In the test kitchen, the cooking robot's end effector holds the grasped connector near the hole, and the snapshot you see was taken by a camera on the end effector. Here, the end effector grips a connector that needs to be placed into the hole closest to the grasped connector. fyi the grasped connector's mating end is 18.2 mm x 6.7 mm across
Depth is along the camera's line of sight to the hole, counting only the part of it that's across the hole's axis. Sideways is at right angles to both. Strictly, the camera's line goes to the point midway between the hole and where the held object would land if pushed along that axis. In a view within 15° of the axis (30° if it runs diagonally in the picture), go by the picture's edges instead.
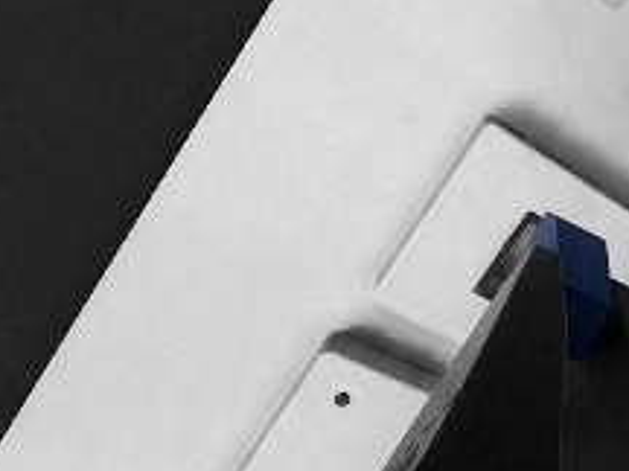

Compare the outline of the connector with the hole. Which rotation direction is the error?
Counterclockwise
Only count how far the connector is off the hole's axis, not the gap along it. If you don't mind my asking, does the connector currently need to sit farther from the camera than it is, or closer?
farther
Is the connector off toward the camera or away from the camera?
toward the camera
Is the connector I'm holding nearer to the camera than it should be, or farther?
It's nearer than it should be.
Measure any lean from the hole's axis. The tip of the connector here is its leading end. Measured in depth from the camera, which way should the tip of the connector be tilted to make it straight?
Toward the camera
